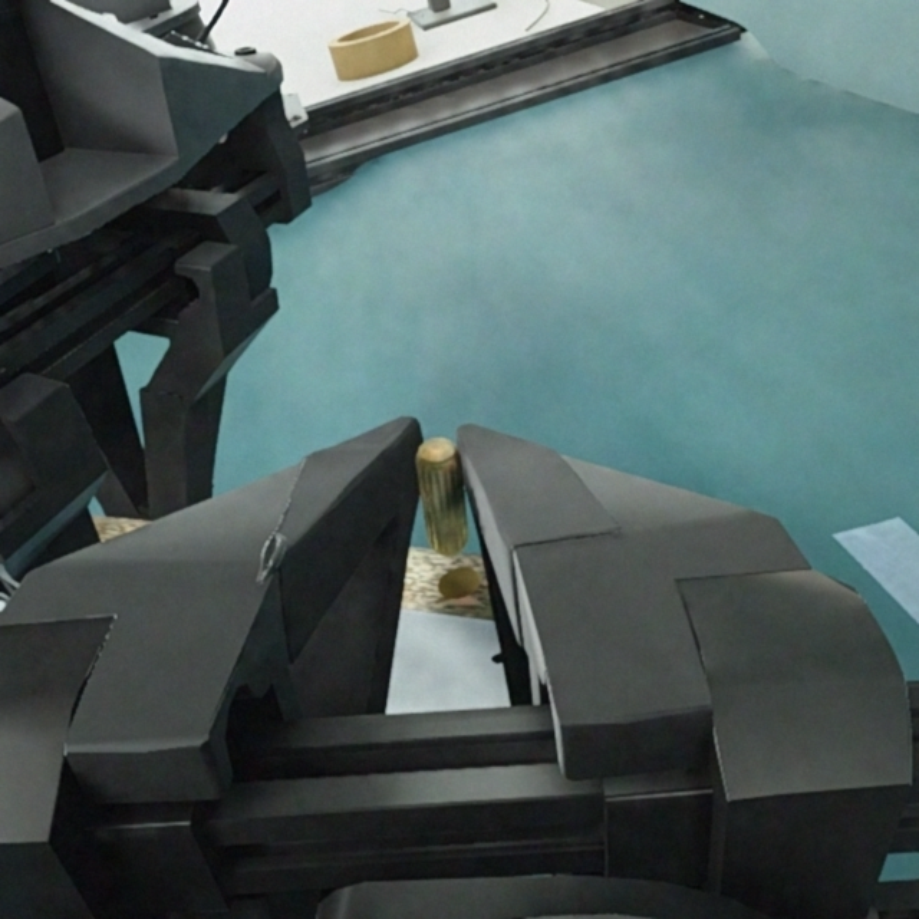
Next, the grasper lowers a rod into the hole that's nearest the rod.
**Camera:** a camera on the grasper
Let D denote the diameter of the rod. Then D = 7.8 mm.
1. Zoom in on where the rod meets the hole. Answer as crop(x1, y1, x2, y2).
crop(360, 410, 580, 630)
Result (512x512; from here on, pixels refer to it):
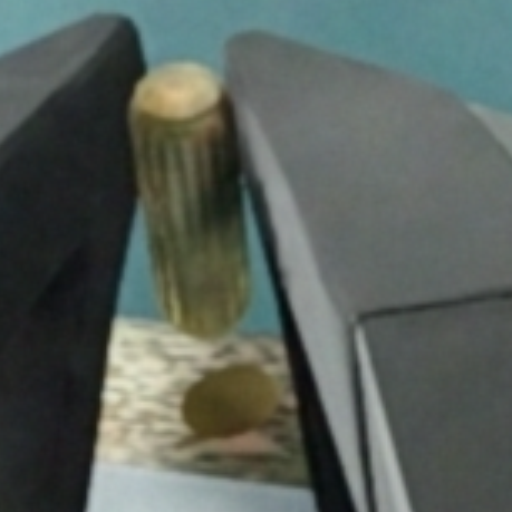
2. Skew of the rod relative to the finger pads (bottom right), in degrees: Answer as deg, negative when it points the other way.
0
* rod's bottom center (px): (207, 313)
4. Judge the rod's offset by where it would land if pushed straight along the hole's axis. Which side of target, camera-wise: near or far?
Far.
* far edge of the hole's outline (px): (218, 369)
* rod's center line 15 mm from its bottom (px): (190, 182)
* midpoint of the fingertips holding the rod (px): (181, 75)
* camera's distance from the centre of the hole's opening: 16.0 cm
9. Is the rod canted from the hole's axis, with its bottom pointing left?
yes
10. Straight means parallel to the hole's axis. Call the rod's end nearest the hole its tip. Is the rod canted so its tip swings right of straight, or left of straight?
Left
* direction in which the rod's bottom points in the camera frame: [0.08, 0.72, 0.68]
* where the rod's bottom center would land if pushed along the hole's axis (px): (218, 347)
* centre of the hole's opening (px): (229, 401)
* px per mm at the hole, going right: 12.7
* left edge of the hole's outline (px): (180, 419)
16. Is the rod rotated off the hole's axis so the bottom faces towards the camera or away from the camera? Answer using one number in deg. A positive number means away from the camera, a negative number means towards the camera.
9
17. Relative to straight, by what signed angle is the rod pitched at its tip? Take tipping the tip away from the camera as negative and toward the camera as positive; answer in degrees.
-9°
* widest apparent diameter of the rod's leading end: 89 px
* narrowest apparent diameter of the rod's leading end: 67 px
